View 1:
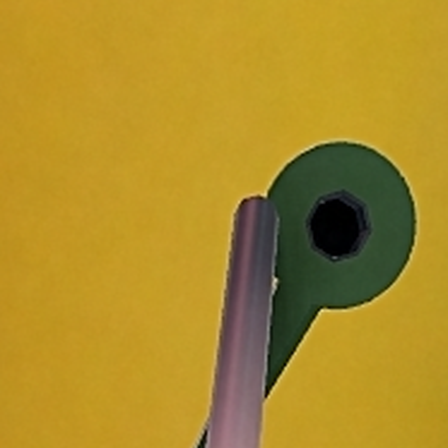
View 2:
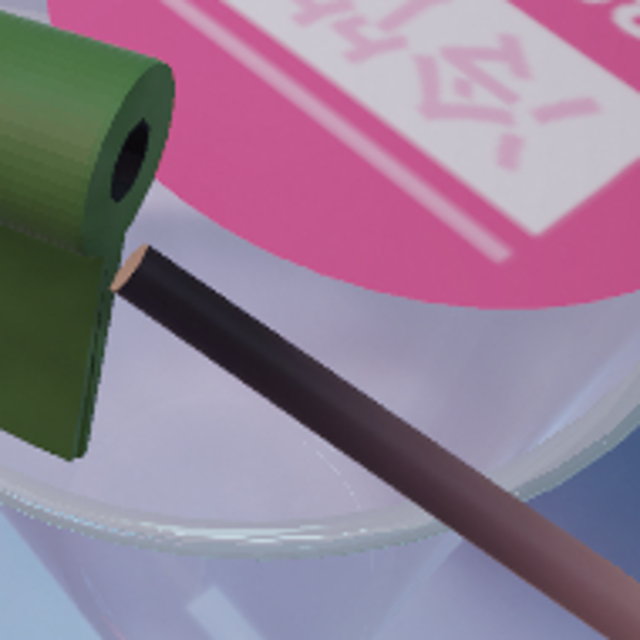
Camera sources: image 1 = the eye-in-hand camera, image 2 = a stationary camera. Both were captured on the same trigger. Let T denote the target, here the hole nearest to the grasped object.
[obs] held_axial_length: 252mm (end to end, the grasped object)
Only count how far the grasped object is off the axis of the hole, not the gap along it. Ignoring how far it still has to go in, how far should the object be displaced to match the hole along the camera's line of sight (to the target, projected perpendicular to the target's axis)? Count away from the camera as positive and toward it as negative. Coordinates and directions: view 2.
+4.5 mm
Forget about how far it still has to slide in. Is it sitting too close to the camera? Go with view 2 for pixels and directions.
Yes
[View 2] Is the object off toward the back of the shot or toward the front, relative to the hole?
Toward the front
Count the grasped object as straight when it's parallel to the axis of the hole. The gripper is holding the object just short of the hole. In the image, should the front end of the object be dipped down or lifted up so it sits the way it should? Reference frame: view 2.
down
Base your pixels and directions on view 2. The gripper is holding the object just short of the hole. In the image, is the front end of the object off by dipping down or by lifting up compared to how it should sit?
up
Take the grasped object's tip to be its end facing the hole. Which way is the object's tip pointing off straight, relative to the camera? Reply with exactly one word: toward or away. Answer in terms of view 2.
toward
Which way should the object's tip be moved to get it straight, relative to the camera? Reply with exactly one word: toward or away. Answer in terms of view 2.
away
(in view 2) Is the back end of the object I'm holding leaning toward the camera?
No.
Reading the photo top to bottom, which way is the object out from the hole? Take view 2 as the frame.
Toward the bottom
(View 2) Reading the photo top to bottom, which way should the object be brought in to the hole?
Toward the top
